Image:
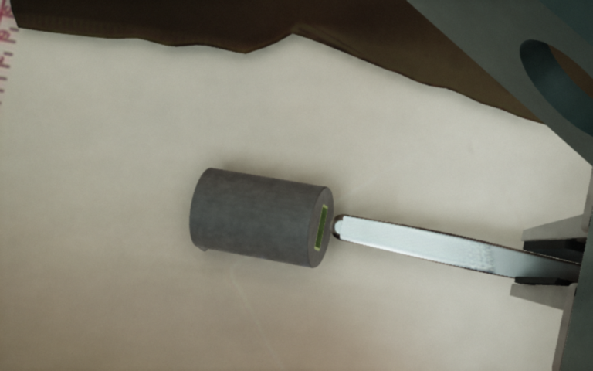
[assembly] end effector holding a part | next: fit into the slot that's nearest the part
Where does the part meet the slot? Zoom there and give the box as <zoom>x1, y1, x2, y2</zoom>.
<zoom>270, 140, 440, 310</zoom>
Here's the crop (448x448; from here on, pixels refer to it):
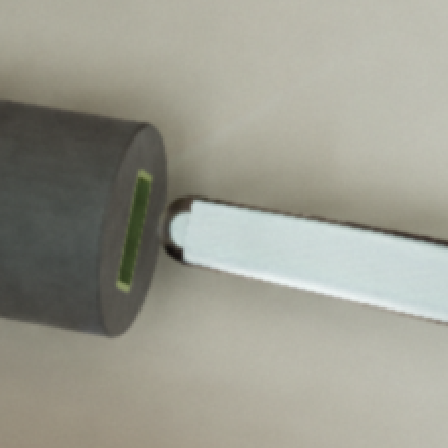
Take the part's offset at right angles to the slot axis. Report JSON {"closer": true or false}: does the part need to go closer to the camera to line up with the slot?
{"closer": true}
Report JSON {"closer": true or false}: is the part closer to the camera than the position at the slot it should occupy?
{"closer": false}
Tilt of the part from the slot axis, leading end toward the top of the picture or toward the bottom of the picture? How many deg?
1° up
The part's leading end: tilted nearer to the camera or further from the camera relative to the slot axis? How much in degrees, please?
0°
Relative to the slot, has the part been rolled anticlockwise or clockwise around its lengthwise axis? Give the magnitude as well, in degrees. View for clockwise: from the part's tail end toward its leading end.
9° anticlockwise
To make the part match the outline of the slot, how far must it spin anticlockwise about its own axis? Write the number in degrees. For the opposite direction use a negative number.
-9
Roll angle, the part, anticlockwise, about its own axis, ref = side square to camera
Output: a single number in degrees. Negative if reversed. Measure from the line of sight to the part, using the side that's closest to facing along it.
4
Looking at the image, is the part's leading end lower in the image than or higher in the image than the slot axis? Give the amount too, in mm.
1.6 mm higher
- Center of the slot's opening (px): (134, 231)
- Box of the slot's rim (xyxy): [118, 175, 150, 286]
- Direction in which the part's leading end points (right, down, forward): [-0.94, -0.17, 0.30]
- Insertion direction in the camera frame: [-0.94, -0.16, 0.29]
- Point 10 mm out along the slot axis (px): (203, 243)
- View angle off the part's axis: 74°
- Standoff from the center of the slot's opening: 2.6 mm
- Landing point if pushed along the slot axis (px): (140, 220)
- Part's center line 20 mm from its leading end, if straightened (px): (297, 247)
